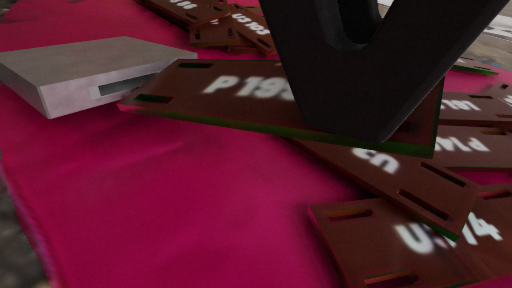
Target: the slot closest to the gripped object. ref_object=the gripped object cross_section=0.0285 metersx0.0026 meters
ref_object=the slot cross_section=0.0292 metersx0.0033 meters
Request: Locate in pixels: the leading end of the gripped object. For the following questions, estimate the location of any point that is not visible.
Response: [151, 82]
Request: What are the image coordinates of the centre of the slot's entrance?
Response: [144, 80]
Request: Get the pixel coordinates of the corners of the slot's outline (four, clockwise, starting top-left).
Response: [98, 86], [180, 66], [181, 75], [100, 96]
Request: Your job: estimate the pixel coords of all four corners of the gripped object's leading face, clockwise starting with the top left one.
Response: [116, 103], [178, 58], [180, 65], [120, 111]
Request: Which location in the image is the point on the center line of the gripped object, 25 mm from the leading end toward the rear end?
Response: [212, 87]
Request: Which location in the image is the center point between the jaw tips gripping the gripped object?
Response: [358, 103]
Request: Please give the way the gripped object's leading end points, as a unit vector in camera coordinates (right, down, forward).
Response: [-0.86, -0.15, 0.49]
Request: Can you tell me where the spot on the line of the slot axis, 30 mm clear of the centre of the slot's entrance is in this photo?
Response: [202, 102]
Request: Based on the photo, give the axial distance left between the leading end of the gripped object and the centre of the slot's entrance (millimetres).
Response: 4
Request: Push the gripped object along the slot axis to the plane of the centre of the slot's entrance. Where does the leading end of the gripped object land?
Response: [145, 80]
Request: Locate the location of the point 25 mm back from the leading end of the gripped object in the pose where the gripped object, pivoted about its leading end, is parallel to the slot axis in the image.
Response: [201, 101]
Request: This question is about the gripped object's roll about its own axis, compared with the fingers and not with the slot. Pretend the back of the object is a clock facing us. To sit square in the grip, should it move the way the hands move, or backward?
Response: It should move the way the hands move, 14°.
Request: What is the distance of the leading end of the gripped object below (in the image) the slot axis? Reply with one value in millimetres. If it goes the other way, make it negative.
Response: 0
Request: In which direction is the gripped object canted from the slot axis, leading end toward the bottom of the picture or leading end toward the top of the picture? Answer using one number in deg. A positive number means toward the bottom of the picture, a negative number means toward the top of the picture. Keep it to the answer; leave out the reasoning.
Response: 11
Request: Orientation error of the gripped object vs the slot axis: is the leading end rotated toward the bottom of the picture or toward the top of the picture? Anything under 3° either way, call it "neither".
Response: down
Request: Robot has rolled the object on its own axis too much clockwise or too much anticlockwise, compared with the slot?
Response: anticlockwise
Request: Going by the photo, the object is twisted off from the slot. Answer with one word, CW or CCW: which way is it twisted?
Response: CCW
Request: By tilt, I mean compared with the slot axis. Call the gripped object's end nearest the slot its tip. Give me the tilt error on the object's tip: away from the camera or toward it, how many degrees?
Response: Toward the camera, 6°
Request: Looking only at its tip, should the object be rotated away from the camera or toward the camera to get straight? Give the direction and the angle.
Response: Away from the camera, 6°
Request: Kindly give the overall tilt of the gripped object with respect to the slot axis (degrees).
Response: 13
